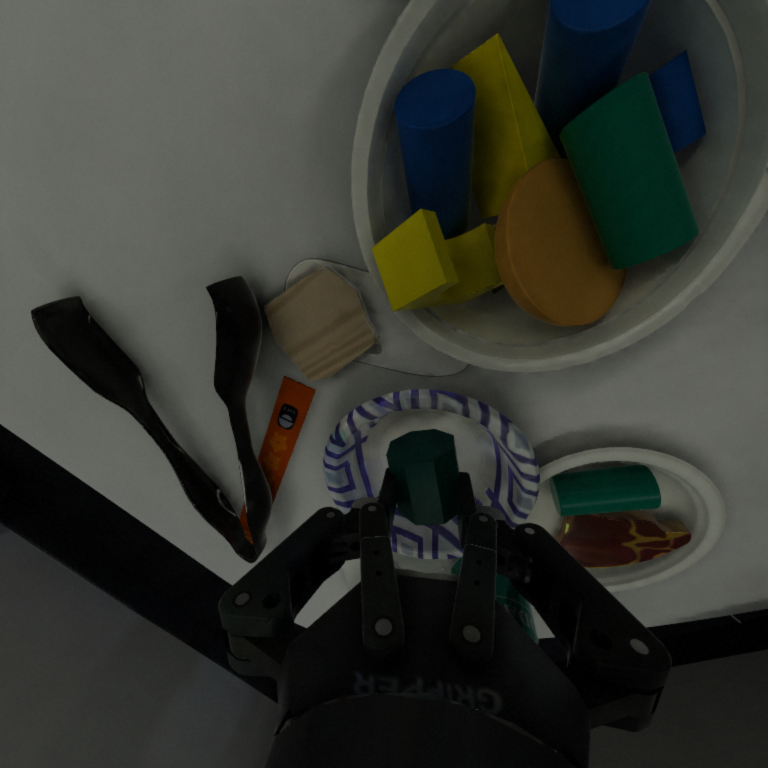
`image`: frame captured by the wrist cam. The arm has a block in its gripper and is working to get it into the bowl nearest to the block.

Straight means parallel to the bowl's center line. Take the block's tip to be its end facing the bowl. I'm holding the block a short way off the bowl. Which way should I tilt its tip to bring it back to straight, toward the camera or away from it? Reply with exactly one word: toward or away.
toward
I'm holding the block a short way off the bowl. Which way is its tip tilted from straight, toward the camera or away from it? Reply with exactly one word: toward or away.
away
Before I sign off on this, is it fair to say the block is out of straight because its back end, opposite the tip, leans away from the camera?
No
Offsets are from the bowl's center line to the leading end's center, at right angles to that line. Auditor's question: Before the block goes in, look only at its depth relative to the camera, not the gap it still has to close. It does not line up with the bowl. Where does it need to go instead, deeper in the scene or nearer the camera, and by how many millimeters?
Deeper in the scene, 31.9 mm
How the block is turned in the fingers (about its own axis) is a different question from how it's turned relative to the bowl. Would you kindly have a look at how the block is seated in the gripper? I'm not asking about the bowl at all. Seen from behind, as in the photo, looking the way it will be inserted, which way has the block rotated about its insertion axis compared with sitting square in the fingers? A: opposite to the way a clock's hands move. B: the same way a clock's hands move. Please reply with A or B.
A
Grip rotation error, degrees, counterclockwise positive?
+11.3°
